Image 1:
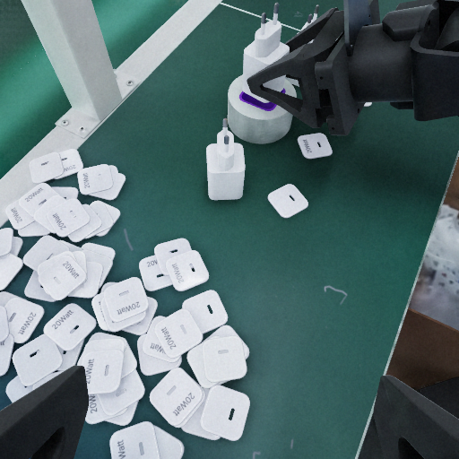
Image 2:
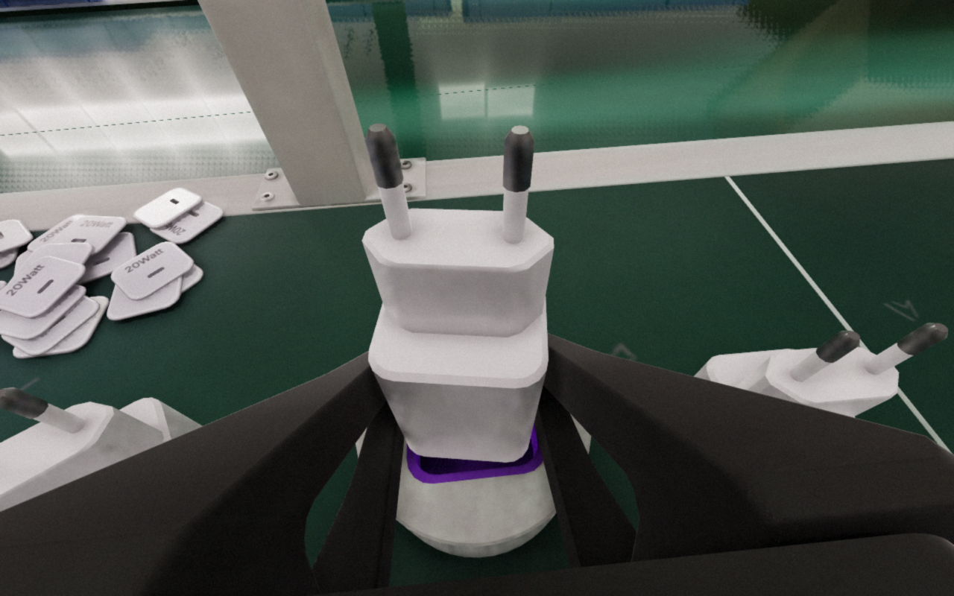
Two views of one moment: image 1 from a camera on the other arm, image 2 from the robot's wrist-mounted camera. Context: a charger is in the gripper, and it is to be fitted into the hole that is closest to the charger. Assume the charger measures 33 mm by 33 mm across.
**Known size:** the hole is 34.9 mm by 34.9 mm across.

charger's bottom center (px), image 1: (263, 88)
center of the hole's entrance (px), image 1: (262, 93)
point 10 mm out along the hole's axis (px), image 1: (263, 85)
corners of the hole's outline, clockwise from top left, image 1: (254, 77), (285, 89), (270, 111), (239, 98)
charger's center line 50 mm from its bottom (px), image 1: (267, 42)
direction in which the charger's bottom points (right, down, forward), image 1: [0.00, 0.50, 0.87]
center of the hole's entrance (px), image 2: (472, 408)
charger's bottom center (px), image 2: (470, 400)
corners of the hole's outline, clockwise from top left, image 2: (414, 362), (520, 352), (541, 463), (414, 477)
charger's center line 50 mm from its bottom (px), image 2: (461, 285)
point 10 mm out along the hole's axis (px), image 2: (471, 395)
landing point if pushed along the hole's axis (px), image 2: (471, 409)
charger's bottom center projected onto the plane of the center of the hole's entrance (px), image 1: (262, 94)

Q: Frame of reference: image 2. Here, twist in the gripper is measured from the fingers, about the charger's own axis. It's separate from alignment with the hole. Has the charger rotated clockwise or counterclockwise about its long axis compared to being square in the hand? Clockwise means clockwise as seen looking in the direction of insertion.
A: clockwise

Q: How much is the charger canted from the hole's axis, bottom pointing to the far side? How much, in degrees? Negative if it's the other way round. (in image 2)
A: -2

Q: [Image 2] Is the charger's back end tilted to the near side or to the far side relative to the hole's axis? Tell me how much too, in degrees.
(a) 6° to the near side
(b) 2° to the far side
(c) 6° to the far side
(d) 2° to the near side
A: b

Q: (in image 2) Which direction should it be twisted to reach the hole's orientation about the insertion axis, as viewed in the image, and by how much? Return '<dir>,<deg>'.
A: counterclockwise,10

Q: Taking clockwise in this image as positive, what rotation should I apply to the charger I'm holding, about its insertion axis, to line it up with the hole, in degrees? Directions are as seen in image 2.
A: -10°
